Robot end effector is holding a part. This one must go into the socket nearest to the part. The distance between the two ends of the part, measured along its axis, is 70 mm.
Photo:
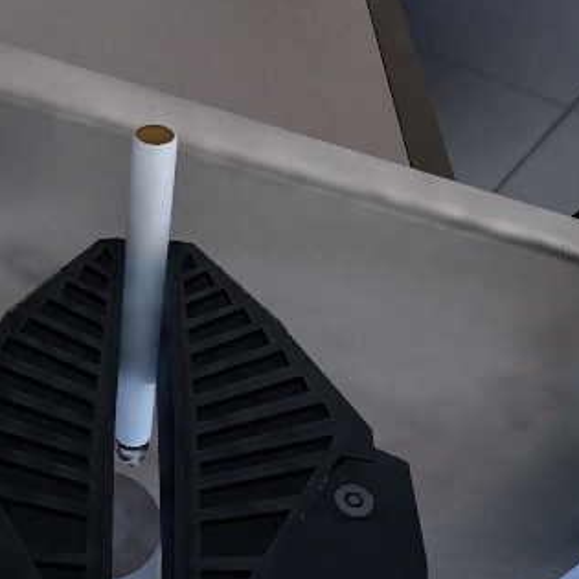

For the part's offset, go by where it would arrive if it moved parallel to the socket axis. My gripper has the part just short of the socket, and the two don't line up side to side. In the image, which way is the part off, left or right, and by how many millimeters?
Right, 4.0 mm
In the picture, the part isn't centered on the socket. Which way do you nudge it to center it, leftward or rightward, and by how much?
Leftward, 4.0 mm
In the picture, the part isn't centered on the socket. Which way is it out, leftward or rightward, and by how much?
Rightward, 4.0 mm
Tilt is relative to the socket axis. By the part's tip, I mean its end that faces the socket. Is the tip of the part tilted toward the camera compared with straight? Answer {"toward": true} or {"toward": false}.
{"toward": true}
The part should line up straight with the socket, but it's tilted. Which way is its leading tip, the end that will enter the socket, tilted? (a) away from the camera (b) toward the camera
b
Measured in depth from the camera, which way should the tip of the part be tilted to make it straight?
Away from the camera
